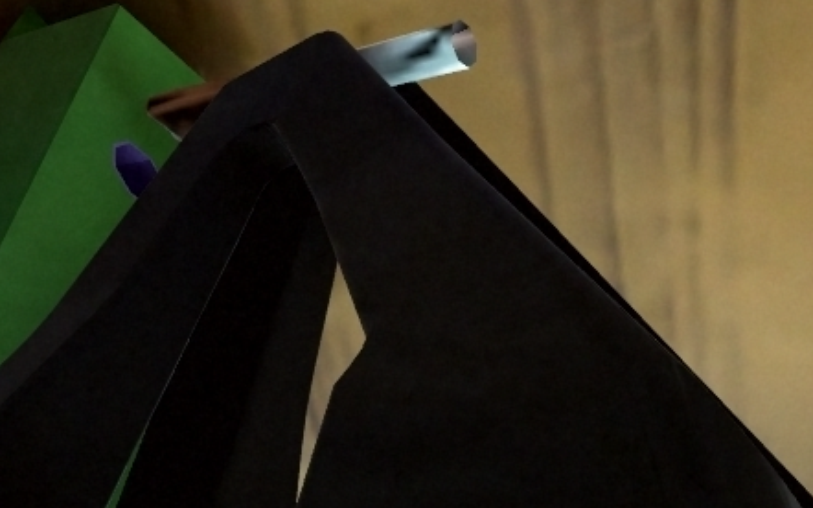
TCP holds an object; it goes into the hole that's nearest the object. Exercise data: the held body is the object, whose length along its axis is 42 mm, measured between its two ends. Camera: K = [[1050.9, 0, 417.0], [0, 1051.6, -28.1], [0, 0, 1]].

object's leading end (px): (158, 124)
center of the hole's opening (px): (140, 175)
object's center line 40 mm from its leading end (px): (449, 48)
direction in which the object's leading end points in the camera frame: [-0.83, 0.25, 0.50]
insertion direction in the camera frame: [-0.82, 0.24, 0.52]
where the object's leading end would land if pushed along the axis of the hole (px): (148, 126)
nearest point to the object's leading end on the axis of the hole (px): (150, 173)
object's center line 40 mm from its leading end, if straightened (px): (448, 56)
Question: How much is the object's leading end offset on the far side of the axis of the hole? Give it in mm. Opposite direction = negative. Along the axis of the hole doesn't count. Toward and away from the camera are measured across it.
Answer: 2.5
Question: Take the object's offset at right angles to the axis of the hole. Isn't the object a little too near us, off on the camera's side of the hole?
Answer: No
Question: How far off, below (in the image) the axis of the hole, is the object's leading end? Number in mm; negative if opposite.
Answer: -5.3
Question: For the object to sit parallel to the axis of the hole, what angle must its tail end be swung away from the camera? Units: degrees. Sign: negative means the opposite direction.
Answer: -0.6
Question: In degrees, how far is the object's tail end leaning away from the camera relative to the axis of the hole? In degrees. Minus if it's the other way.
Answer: 0.6
